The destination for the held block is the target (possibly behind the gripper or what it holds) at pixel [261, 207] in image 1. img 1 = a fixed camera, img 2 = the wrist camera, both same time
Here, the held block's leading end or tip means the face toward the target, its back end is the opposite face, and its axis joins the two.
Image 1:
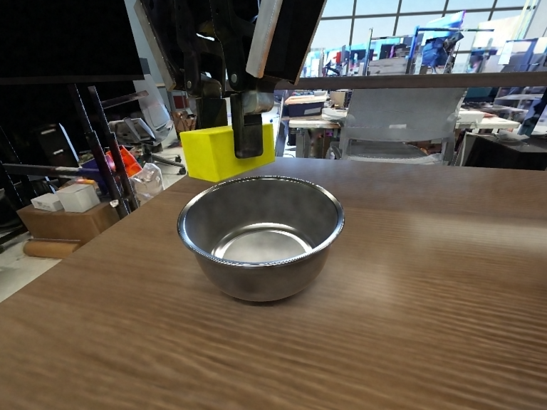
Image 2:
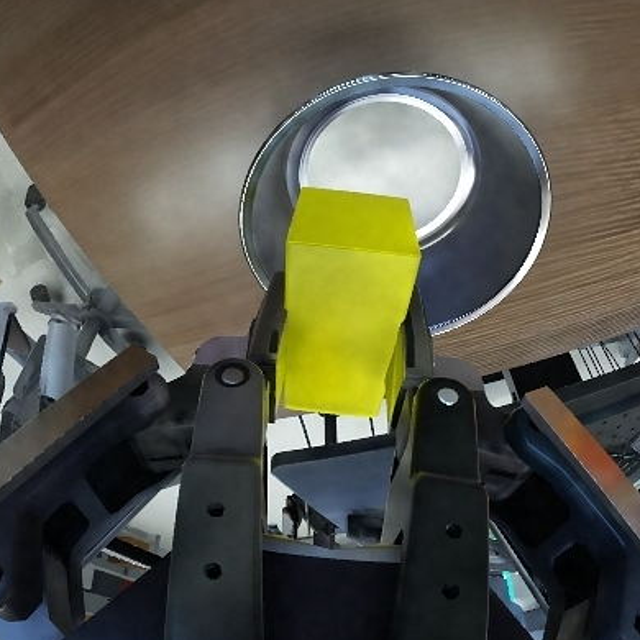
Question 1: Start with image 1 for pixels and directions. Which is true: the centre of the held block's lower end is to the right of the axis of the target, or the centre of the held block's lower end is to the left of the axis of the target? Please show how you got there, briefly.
Leading end at (235, 169), target at (261, 207)
Gap along the axis ≈ 25.3 mm
Pushed straight in, it lands at (239, 199)
Its miss has a component of 21.5 px to the left
Scale that way ≈ 1.32 px/mm
Offset = 21.5 / 1.32 = 16.3 mm
=> Left

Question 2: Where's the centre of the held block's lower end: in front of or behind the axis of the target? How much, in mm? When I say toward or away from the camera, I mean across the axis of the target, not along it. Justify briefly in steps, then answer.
Image 1: leading end at (235, 169), target at (261, 207)
Image 2: leading end at (344, 279), target at (402, 236)
Let g be the gap along the axis, d the offset away from image 1's camera, and s the offset to the right in image 1
s ≈ -16.3 mm
In image 1 it looks 29.2 mm out along the axis: 0.86 g + 0.51 d + 0.03 s = 29.2
In image 2 it looks 7.9 mm out along the axis: 0.59 g - 0.75 d - 0.28 s = 7.9
Solving: g = 25.3 mm, d = 15.5 mm
=> Behind, 15.5 mm

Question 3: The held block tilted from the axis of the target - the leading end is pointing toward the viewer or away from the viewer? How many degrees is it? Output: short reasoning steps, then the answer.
If it were straight, the held block would be seen about 69° from end-on
It's seen about 77° from end-on
Its back end leans 77 - 69 = 8° away from the viewer, so its leading end points toward the viewer
=> Toward, 8°
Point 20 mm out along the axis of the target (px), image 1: (259, 182)
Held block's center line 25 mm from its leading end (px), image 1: (231, 133)
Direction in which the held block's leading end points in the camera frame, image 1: [0.06, 0.92, 0.39]
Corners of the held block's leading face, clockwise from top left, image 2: (302, 185), (409, 197), (376, 351), (294, 342)
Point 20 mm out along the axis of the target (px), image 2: (412, 271)
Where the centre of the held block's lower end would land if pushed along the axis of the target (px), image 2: (341, 233)
